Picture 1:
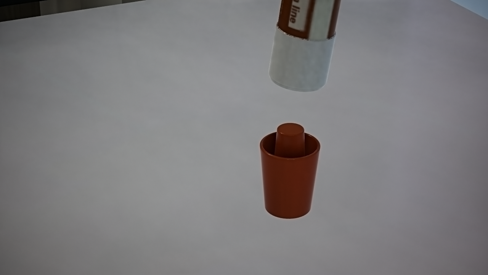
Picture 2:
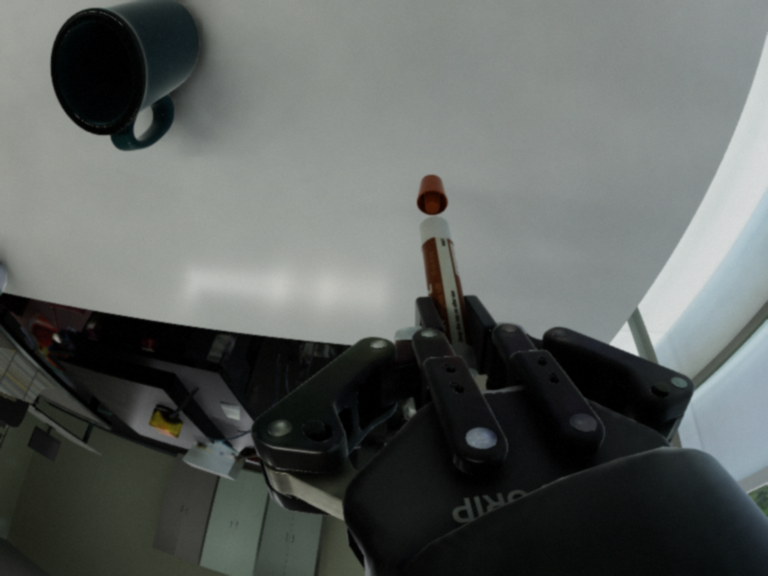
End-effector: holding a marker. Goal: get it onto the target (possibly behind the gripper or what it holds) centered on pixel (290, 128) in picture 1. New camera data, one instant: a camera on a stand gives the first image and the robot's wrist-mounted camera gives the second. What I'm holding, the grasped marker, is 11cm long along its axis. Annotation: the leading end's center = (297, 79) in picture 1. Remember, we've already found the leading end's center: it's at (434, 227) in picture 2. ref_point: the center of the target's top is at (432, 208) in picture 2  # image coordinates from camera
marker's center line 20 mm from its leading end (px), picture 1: (307, 17)
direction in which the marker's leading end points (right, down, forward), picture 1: [-0.13, 0.87, 0.47]
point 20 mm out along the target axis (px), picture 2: (432, 228)
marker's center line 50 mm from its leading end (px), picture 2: (445, 297)
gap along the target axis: 17 mm
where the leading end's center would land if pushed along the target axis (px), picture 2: (433, 210)
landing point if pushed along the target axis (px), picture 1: (295, 130)
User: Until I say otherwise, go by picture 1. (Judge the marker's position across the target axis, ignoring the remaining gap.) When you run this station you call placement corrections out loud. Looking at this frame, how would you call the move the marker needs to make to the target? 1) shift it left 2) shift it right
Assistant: 1
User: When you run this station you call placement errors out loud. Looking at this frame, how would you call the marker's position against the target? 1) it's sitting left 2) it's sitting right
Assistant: 2
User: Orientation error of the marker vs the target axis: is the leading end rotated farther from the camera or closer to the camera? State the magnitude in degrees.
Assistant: 0 degrees
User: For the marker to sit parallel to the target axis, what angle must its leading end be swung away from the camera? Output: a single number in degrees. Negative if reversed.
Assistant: 0
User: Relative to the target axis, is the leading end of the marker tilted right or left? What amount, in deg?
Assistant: left, 7 degrees
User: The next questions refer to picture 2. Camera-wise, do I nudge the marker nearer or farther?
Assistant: nearer
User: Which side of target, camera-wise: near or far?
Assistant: Far.
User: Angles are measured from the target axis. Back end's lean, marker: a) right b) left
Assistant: a
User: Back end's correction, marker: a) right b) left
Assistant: b
